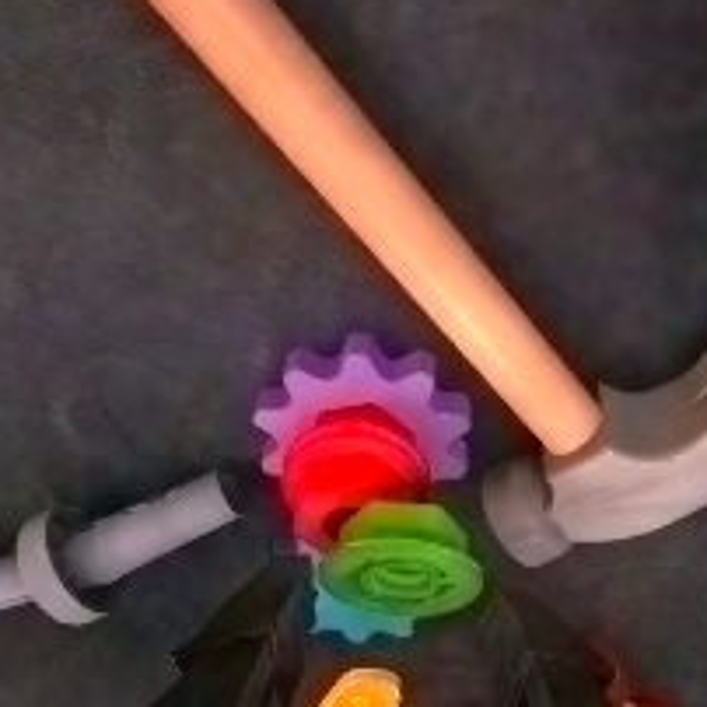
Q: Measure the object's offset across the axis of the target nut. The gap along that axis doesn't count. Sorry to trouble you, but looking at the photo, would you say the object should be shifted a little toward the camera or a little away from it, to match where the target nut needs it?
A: away
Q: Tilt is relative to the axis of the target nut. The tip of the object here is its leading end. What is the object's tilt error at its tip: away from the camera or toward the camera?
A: The tip is off by 11° toward the camera.
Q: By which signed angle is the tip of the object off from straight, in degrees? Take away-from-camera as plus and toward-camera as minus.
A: -11°
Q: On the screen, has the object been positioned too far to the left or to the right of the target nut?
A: It has been positioned too far to the right.
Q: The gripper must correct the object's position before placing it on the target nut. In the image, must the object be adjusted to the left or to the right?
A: To the left
